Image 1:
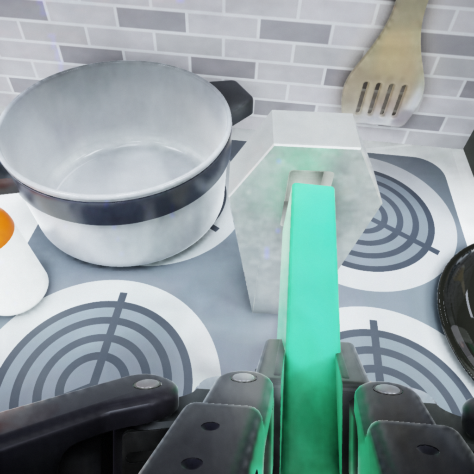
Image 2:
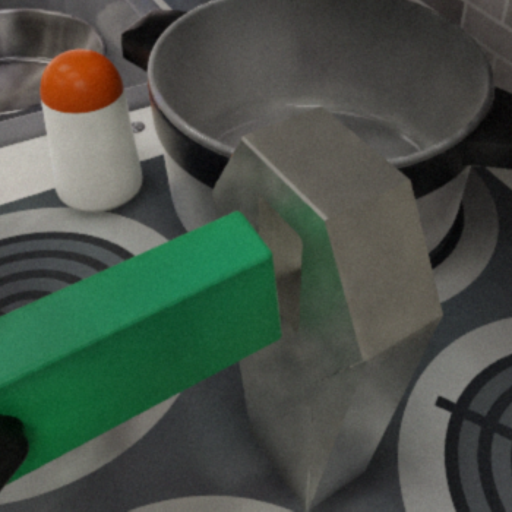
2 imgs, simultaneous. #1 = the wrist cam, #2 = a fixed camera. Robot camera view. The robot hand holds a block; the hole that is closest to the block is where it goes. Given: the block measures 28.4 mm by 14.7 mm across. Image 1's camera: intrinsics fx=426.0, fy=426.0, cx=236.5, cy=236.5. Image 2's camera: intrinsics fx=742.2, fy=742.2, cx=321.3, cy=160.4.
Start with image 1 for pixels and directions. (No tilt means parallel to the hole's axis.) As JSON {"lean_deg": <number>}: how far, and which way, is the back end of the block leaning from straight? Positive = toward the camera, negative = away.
{"lean_deg": -4.3}
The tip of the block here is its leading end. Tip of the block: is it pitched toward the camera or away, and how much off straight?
Toward, 4.3°
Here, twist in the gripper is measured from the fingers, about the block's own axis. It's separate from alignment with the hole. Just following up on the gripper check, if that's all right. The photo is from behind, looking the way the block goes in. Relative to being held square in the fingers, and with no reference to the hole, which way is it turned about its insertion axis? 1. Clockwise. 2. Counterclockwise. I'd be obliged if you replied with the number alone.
1
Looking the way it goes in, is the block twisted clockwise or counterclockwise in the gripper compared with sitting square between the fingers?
It's twisted clockwise in the gripper.
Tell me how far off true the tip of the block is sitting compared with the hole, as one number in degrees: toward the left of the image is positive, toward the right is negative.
-5.3°
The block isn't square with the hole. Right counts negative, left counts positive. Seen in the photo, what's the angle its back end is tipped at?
5.3°
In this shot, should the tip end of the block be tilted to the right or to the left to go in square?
It should be tilted to the left.
